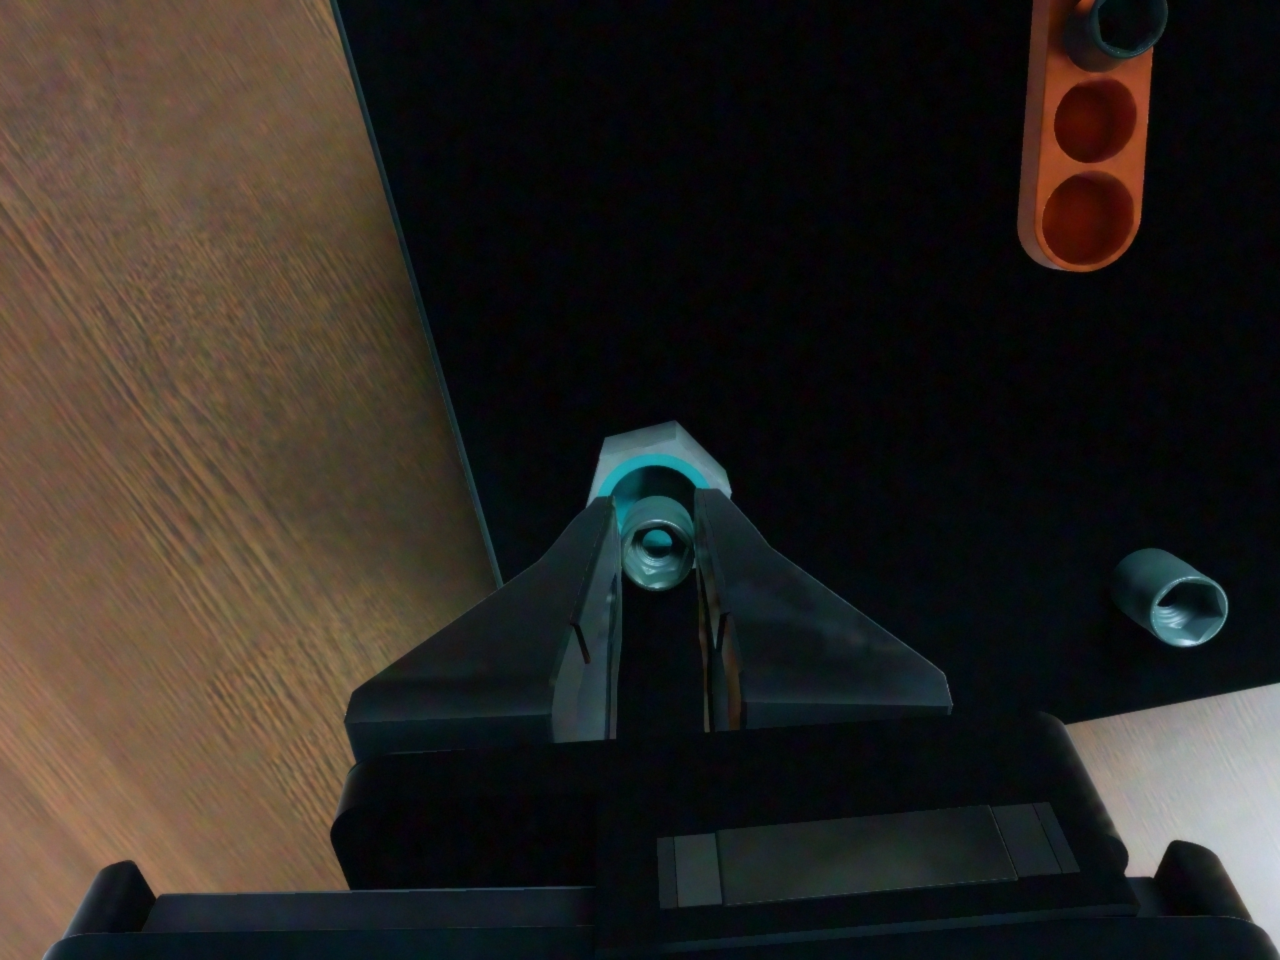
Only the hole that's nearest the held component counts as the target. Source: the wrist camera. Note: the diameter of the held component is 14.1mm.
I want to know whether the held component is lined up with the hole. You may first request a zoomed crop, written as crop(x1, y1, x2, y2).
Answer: crop(560, 410, 760, 610)
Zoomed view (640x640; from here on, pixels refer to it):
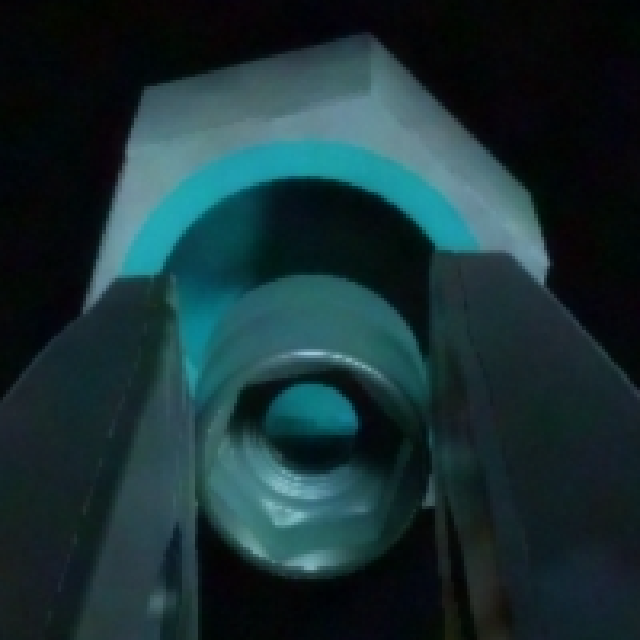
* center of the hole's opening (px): (304, 327)
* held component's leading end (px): (311, 384)
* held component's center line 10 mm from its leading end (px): (310, 426)
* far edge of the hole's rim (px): (301, 474)
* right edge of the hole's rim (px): (460, 330)
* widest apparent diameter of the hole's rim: 310 px
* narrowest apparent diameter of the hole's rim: 296 px
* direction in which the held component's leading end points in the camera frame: [0.02, -0.19, 0.98]
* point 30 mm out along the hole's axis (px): (300, 490)
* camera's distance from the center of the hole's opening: 18.3 cm
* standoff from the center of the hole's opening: 0.0014 m
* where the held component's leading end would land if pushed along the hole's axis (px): (311, 377)

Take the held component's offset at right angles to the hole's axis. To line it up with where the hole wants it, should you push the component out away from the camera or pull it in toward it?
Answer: Pull in

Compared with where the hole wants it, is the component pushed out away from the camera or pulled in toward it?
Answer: Pushed out

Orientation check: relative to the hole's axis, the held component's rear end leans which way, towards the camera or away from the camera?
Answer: towards

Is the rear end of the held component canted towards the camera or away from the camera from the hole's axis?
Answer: towards
